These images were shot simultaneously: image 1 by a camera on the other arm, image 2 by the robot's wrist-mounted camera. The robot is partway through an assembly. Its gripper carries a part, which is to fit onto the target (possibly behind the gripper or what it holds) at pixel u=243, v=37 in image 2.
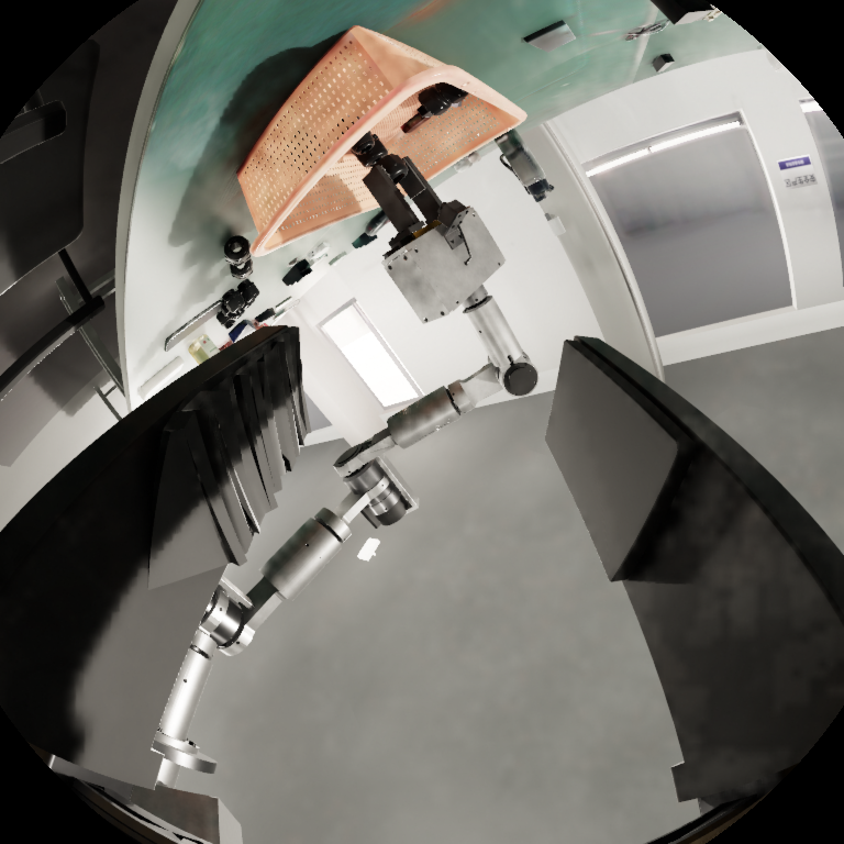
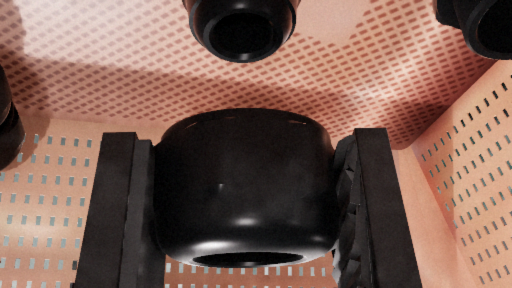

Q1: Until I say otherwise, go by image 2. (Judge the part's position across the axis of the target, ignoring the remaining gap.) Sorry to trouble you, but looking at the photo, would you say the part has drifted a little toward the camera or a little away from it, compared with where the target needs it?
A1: away
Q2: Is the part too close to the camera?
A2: No.
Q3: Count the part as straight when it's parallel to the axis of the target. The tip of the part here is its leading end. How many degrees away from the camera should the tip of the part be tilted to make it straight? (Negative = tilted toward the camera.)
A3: 9°
